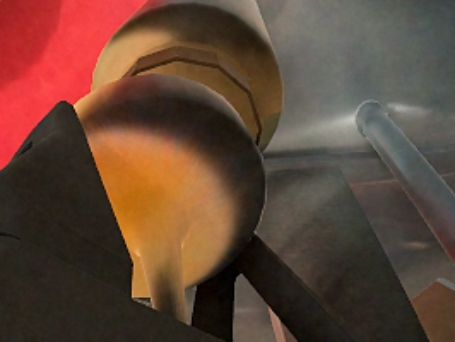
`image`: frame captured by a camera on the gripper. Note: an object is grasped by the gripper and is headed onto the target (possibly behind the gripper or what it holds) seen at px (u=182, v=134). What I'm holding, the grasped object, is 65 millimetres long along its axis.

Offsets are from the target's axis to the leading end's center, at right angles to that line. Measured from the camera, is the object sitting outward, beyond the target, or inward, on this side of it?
Inward
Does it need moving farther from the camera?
Yes.
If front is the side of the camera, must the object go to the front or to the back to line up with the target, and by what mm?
To the back, 2.4 mm.
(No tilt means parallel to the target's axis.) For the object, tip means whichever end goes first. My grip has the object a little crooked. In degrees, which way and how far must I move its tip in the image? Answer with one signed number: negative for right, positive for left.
-12°
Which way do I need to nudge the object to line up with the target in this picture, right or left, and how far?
Right, 9.1 mm
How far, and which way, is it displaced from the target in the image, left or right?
9.1 mm left
